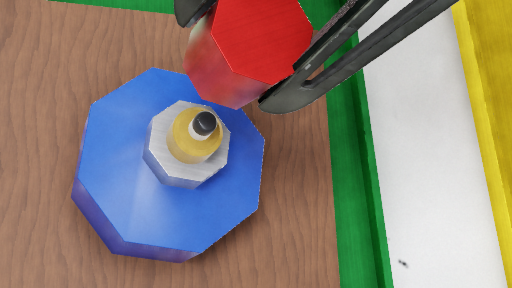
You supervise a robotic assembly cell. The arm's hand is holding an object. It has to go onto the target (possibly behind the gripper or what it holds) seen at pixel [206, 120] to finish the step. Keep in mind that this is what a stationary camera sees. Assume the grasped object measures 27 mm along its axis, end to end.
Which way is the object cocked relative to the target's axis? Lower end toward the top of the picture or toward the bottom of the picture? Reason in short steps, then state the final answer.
Lower end at (228, 62)
20 mm back along its center line: (253, 40)
If it were straight, that would be at (251, 31)
The difference has a component of 8.1 px toward the bottom of the picture
At about 3.79 px/mm, that's 8.1 / 3.79 = 2.1 mm
Its back end leans asin(2.1 / 20) = 6° that way, so its lower end points toward the top of the picture
So: up

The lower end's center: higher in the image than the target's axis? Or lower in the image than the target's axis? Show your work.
Lower end at (228, 62), target at (206, 120)
Gap along the axis ≈ 22.2 mm
Pushed straight on, it lands at (207, 91)
Its miss has a component of 29.7 px toward the top of the picture
Scale that way ≈ 3.18 px/mm
Offset = 29.7 / 3.18 = 9.3 mm
So: higher

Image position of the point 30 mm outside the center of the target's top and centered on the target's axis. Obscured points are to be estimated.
(236, 85)

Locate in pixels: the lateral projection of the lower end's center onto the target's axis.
(227, 95)
